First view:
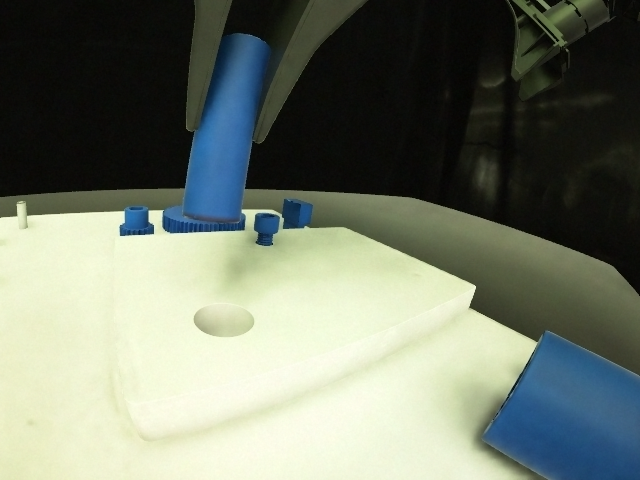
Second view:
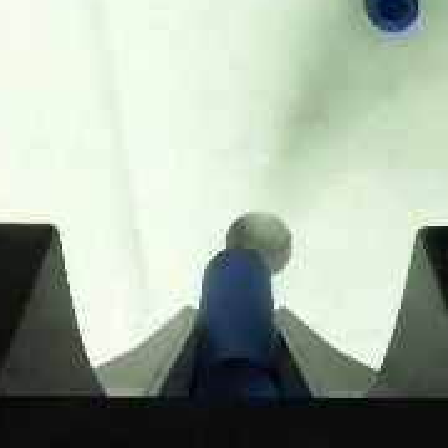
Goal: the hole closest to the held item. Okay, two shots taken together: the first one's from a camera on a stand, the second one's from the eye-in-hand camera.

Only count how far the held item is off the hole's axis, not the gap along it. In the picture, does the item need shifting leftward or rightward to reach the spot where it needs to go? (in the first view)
It needs shifting rightward.
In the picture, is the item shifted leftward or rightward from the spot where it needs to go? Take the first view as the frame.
It's shifted leftward.
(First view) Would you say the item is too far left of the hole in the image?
Yes
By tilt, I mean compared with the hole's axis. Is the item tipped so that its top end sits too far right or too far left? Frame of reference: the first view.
right
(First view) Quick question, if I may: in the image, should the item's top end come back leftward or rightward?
It should come back 3° leftward.
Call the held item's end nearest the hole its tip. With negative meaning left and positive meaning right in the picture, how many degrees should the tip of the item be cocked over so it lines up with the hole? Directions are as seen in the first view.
3°
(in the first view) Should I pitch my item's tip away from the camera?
Yes.
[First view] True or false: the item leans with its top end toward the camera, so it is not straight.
False
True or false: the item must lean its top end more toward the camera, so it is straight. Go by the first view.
True
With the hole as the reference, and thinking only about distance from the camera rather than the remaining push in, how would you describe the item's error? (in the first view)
Further from the camera than the target
